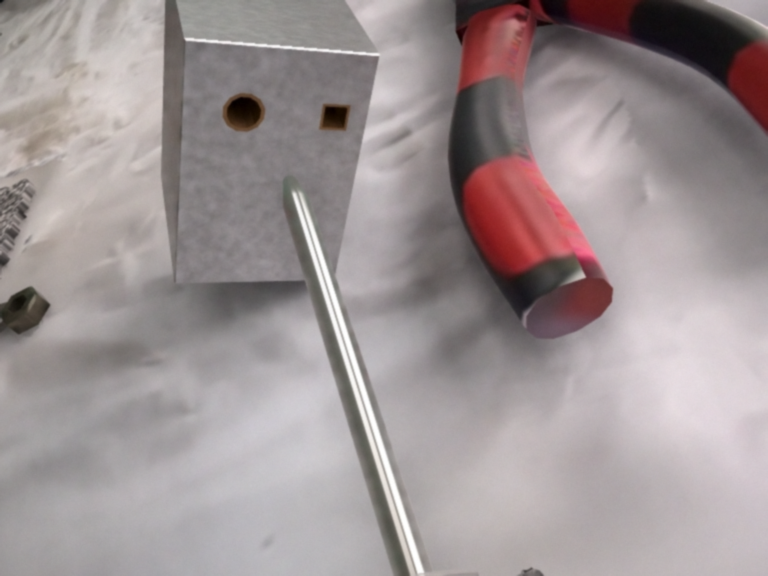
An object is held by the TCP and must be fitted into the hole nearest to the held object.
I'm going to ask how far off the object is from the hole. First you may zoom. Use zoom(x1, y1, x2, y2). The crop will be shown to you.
zoom(120, 50, 400, 330)
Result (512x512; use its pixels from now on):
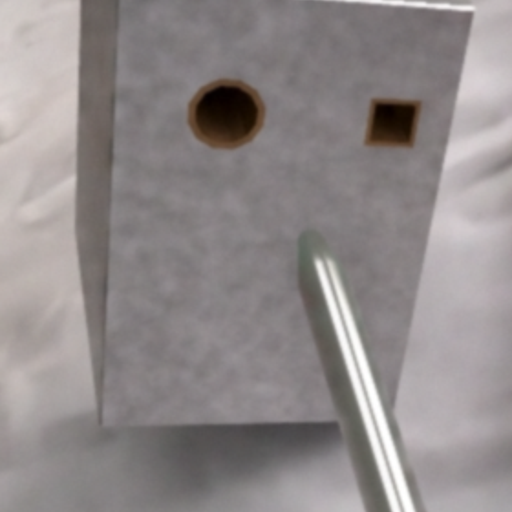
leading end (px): (309, 238)
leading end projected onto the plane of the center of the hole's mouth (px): (262, 103)
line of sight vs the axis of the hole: 29°
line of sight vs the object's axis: 44°
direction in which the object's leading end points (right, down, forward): [-0.28, -0.75, 0.59]
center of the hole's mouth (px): (226, 114)
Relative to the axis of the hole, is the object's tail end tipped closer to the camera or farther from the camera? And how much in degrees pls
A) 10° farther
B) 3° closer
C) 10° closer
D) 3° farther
A
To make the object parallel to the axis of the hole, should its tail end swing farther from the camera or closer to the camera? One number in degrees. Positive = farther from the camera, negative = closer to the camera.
-10
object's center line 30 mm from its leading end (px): (382, 469)
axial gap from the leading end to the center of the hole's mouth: 28.5 mm
